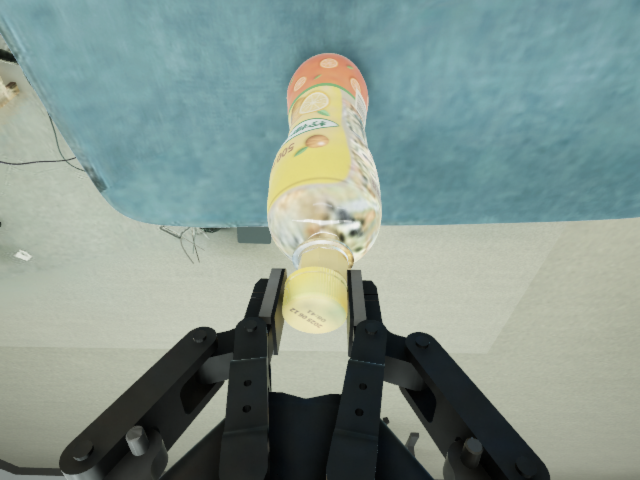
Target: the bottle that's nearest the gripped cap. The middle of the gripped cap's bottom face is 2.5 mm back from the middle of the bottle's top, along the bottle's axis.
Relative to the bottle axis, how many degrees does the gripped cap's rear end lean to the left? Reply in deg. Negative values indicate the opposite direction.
1

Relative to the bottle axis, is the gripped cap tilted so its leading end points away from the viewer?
Yes

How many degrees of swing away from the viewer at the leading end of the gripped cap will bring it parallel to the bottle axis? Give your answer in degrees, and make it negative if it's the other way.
-4

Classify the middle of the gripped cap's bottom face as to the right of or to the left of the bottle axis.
Left

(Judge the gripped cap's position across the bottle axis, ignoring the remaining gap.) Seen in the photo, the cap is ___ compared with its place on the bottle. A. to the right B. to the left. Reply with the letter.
B

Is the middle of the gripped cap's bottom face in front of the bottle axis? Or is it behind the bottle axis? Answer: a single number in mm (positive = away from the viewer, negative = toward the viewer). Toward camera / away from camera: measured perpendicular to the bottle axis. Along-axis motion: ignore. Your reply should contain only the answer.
0.3

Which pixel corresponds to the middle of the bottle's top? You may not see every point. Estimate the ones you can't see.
(322, 283)

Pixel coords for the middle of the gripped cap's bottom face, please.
(316, 288)

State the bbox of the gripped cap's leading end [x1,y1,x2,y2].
[284, 266, 347, 307]

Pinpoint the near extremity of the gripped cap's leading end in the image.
(316, 266)

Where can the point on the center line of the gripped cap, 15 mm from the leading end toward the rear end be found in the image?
(314, 313)

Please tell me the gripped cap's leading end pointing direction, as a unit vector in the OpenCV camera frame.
[0.04, -0.67, 0.74]

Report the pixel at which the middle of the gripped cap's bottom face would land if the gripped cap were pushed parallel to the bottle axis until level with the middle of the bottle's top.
(316, 283)
